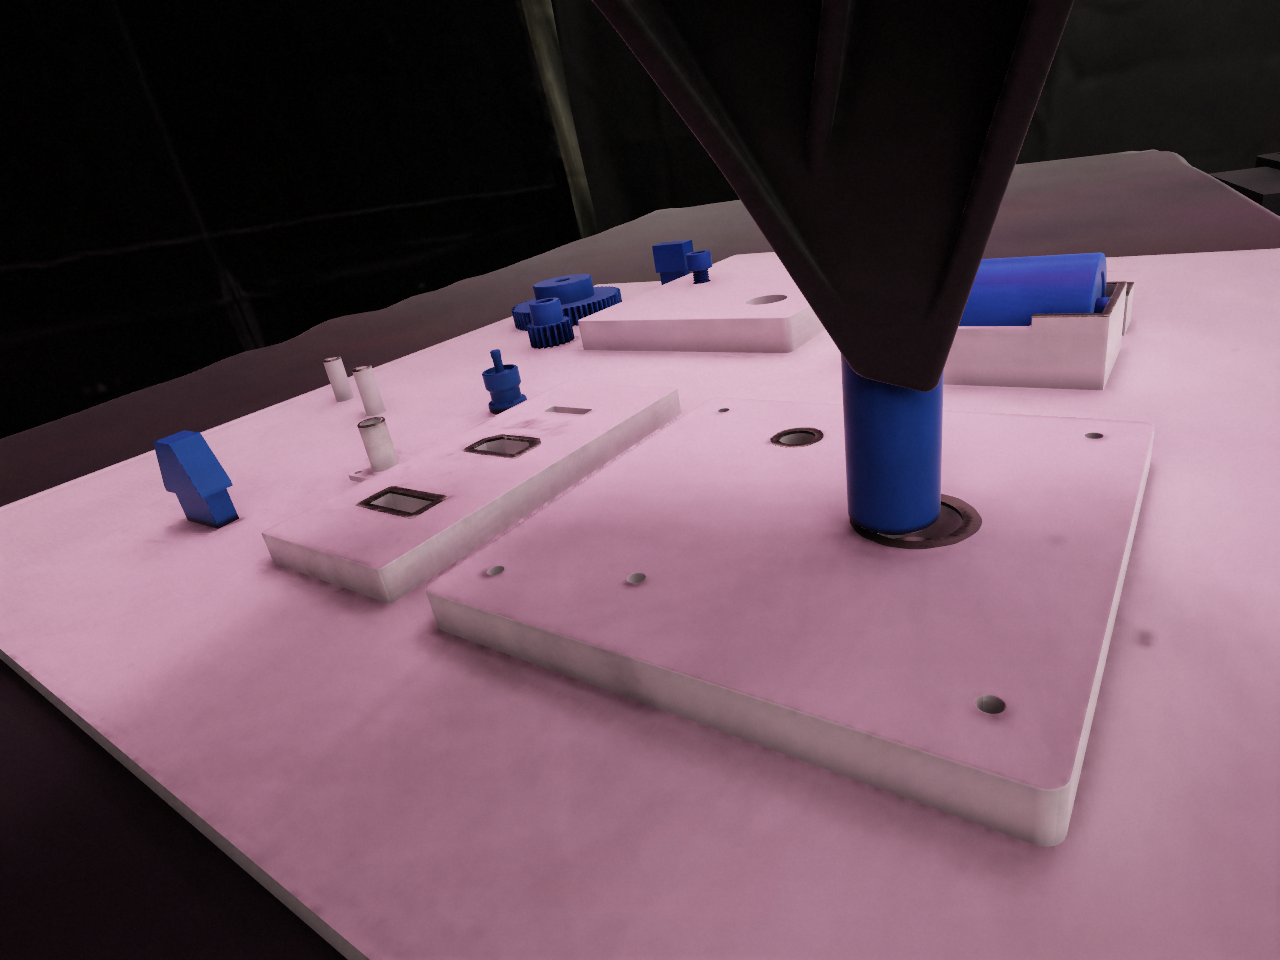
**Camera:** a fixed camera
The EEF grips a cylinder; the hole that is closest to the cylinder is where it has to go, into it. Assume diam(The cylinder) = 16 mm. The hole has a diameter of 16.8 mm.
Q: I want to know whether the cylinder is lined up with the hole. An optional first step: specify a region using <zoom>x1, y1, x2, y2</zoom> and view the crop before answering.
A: <zoom>780, 320, 1040, 580</zoom>
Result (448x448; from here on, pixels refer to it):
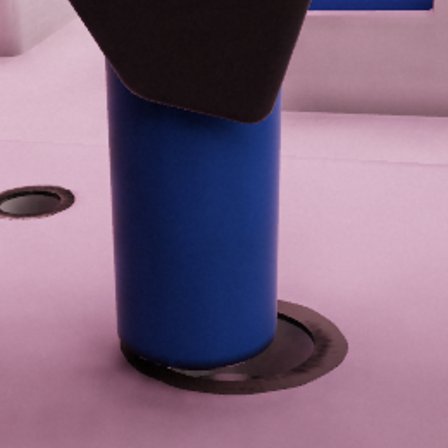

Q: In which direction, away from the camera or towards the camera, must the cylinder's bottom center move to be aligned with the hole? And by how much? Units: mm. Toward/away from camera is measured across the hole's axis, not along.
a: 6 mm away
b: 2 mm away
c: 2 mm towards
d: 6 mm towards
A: b

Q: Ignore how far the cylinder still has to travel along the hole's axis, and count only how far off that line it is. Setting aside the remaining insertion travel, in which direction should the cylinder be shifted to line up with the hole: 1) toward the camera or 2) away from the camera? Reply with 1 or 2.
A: 2
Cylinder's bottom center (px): (195, 331)
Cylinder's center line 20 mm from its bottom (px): (193, 159)

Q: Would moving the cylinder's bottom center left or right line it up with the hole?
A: Right

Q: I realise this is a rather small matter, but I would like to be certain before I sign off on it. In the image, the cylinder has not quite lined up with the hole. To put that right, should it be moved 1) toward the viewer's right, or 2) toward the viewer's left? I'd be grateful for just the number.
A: 1

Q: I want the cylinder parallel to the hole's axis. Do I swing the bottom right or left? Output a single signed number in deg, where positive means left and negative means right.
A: -1
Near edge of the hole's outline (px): (230, 381)
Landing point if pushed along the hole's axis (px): (195, 350)
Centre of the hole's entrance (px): (228, 341)
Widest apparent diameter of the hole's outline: 169 px
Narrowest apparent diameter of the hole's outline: 75 px
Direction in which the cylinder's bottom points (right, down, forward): [0.17, 0.87, 0.46]

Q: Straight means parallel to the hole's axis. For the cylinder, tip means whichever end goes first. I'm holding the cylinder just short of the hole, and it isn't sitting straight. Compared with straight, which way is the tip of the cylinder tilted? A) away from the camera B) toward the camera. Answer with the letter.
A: A

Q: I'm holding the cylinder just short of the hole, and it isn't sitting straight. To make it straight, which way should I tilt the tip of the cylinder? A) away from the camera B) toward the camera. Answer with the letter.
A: B
